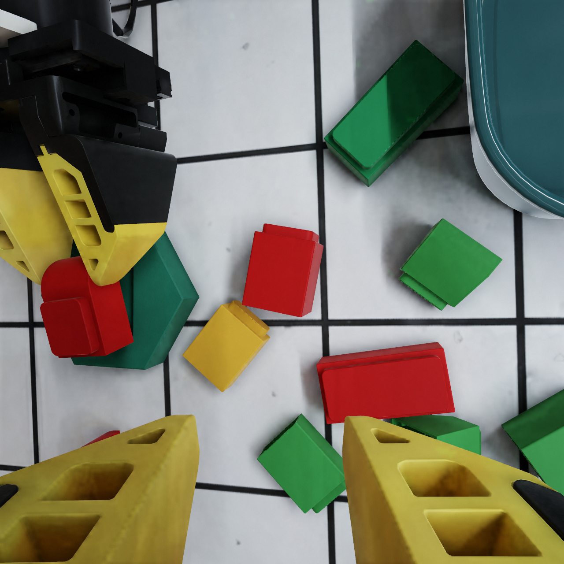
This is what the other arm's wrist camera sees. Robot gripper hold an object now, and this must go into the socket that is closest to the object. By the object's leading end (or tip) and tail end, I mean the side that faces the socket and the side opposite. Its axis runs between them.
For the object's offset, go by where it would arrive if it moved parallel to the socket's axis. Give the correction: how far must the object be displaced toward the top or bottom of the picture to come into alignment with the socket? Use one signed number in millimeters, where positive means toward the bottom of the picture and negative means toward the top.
-1.1 mm
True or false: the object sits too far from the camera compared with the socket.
False
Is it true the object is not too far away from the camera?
Yes
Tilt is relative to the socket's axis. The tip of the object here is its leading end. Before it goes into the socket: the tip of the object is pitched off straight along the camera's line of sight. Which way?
Toward the lens
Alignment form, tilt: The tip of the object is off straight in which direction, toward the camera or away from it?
The tip is off straight by 9° toward the camera.
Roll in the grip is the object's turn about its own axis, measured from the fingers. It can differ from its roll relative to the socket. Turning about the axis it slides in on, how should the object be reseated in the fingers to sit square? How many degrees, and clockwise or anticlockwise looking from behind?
6 degrees clockwise
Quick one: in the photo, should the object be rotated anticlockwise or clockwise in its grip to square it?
It should be rotated clockwise in its grip.
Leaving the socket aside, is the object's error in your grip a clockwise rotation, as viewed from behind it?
No
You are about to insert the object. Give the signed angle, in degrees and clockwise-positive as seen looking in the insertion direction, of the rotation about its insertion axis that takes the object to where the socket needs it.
+8°
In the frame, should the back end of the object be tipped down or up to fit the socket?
up
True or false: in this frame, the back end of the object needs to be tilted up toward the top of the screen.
True
